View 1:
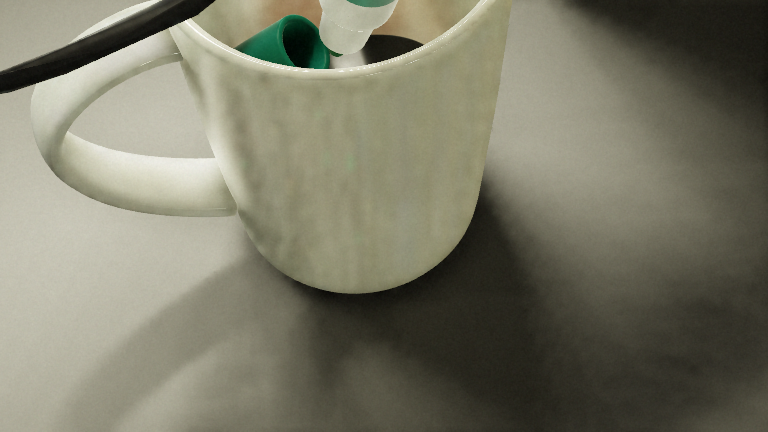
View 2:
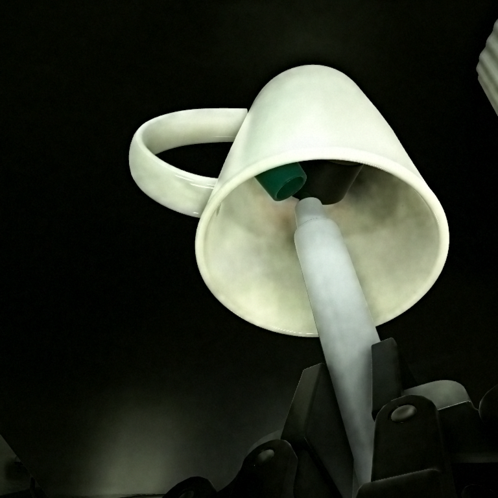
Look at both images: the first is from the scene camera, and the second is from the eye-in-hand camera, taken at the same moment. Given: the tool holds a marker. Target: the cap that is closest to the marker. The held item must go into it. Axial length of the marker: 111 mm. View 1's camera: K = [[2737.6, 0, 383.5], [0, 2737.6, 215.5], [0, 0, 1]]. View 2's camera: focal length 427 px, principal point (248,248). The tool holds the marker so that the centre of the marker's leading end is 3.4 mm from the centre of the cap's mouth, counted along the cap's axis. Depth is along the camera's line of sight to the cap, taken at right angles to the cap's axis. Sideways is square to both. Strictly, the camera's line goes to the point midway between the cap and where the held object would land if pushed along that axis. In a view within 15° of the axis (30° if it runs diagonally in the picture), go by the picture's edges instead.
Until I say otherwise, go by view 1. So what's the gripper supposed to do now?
Swing the marker's tail end 20.1° toward the bottom of the picture and 19.8° to the far side, pivoting on its leading end. Shift the marker 5 mm toward the top of the picture and 4 mm to the near side. Then push it straight in.
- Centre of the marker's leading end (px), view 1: (336,51)
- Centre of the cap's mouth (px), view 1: (304,47)
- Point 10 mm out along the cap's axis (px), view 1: (333,28)
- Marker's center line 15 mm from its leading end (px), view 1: (349,15)
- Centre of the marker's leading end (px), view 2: (303,194)
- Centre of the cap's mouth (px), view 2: (290,188)
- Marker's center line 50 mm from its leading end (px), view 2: (335,297)
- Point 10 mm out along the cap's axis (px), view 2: (303,207)
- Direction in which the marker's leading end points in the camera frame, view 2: [-0.14, -0.77, 0.62]
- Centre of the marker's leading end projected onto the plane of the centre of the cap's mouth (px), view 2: (299,188)
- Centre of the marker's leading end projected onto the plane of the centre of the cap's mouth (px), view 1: (326,57)
